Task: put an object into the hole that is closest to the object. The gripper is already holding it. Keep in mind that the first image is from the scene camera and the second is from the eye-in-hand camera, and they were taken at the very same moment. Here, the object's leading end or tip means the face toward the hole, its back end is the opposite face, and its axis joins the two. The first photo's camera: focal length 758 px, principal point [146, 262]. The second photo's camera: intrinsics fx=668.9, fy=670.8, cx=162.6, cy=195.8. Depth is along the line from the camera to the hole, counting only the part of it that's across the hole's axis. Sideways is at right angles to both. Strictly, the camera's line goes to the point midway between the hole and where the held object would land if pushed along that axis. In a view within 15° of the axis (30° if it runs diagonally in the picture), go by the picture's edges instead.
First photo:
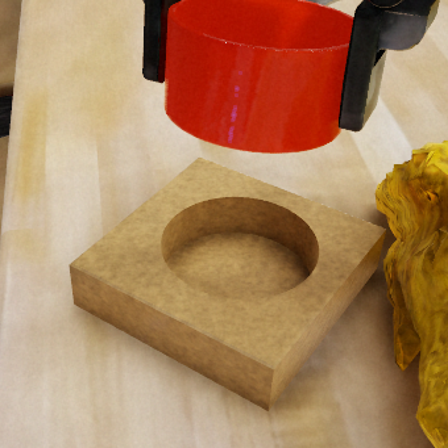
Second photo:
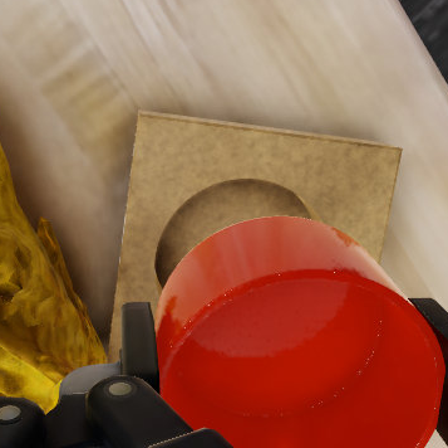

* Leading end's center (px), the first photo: [252, 117]
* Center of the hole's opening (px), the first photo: [239, 244]
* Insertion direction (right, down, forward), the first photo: [0.02, 0.74, 0.67]
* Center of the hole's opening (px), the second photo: [244, 267]
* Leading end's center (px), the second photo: [271, 321]
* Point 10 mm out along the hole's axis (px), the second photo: [248, 275]
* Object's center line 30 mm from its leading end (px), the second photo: [296, 394]
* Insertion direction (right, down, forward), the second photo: [-0.04, -0.18, 0.98]
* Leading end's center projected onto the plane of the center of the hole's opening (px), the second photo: [237, 258]
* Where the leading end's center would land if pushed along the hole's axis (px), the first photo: [241, 250]

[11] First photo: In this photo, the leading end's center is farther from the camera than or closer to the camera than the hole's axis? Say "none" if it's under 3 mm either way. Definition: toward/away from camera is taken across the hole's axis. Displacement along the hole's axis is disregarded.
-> Closer

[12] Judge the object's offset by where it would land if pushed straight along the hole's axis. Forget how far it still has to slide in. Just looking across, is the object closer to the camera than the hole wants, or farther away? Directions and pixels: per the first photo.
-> closer

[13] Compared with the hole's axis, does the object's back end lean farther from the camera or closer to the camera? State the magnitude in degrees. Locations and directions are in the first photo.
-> Farther, 9°

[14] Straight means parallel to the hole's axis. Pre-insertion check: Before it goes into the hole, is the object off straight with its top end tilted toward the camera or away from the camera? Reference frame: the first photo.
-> Its top end is tilted 9° away from the camera.

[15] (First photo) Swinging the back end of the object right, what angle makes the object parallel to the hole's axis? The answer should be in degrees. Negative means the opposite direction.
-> -4

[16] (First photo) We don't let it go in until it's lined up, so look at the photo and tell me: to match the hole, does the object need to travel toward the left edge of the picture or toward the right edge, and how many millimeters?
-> Toward the left edge, 1.1 mm

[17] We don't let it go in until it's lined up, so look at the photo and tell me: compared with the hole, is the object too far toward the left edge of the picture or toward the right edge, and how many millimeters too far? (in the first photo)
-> Toward the right edge, 1.1 mm
